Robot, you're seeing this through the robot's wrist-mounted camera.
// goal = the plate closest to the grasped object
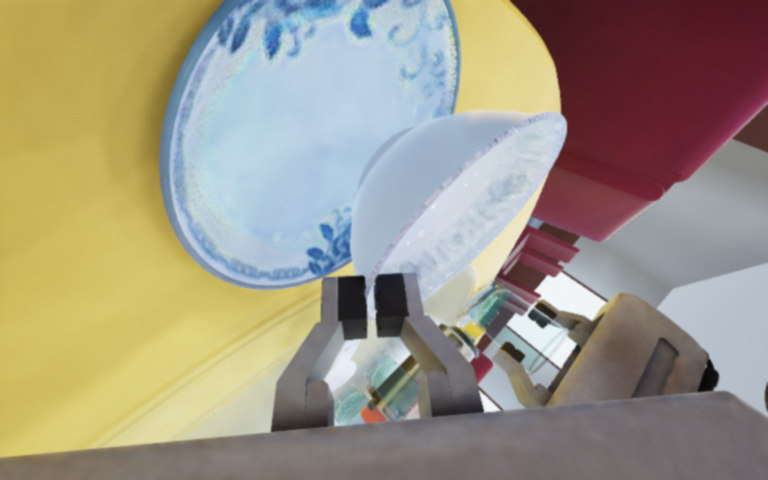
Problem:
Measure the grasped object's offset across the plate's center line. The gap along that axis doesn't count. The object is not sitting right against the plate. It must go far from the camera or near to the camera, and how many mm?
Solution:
Near to the camera, by 10.5 mm.
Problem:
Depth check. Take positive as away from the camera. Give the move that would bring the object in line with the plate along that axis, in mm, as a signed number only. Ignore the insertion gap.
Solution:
-10.5
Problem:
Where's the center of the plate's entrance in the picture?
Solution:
(353, 162)
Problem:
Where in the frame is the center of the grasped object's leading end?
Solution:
(397, 171)
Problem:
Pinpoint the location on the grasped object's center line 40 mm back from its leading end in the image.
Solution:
(453, 224)
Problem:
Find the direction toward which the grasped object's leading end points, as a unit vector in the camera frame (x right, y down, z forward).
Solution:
[-0.62, -0.68, 0.39]
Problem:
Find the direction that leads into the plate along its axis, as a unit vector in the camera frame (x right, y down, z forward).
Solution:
[-0.69, -0.58, 0.43]
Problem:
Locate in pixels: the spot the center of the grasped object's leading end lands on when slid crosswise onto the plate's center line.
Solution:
(377, 180)
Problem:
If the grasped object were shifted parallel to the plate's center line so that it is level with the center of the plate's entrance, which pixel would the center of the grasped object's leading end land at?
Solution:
(373, 155)
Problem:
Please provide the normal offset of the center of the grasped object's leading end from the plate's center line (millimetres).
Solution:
13.8 mm
